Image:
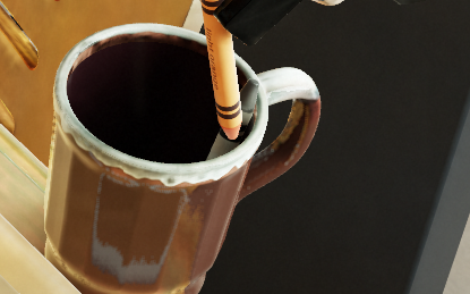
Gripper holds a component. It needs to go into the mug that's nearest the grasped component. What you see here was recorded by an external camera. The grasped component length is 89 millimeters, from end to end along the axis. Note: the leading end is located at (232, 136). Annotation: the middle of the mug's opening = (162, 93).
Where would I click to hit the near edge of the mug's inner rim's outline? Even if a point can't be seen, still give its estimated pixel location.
(146, 159)
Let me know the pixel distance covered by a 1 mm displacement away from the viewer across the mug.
2.0
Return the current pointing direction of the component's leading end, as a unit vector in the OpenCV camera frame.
[0.08, 0.58, 0.81]
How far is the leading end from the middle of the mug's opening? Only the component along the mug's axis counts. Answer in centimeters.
0.65 cm
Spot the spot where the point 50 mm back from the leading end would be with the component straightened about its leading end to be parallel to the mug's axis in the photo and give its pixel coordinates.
(259, 26)
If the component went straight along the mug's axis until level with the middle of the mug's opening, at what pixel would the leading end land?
(229, 149)
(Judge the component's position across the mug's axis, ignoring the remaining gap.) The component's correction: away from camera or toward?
Away from the camera.
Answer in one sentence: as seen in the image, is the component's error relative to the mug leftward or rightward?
Its error is rightward.
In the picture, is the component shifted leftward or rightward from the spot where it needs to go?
It's shifted rightward.
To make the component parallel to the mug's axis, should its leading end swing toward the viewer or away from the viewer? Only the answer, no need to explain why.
Toward
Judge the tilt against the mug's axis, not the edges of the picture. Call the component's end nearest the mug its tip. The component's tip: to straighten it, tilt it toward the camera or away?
Toward, by 15.2°.
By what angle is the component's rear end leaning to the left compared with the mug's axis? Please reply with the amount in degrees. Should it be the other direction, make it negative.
12.1
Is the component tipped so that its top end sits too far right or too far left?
left
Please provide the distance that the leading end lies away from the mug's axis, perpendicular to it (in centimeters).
3.33 cm
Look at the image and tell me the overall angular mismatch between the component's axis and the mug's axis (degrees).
19.3 degrees
